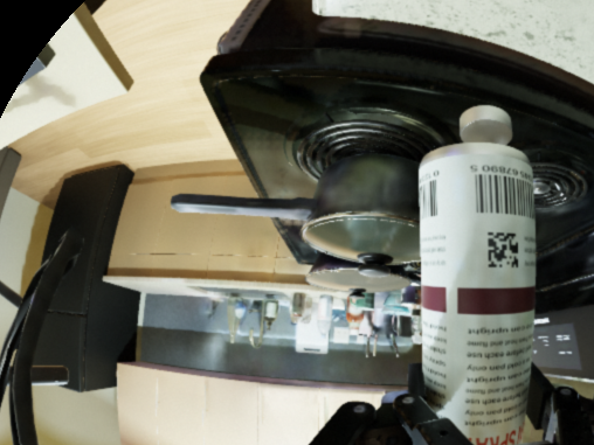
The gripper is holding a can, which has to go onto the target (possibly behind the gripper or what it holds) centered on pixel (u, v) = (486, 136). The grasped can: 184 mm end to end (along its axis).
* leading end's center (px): (474, 160)
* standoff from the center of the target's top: 15 mm
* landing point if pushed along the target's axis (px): (473, 136)
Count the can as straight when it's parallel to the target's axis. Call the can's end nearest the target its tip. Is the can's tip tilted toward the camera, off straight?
Yes.
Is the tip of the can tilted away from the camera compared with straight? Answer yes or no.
no
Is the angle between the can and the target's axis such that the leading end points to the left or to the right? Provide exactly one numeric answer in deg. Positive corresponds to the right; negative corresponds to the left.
-1
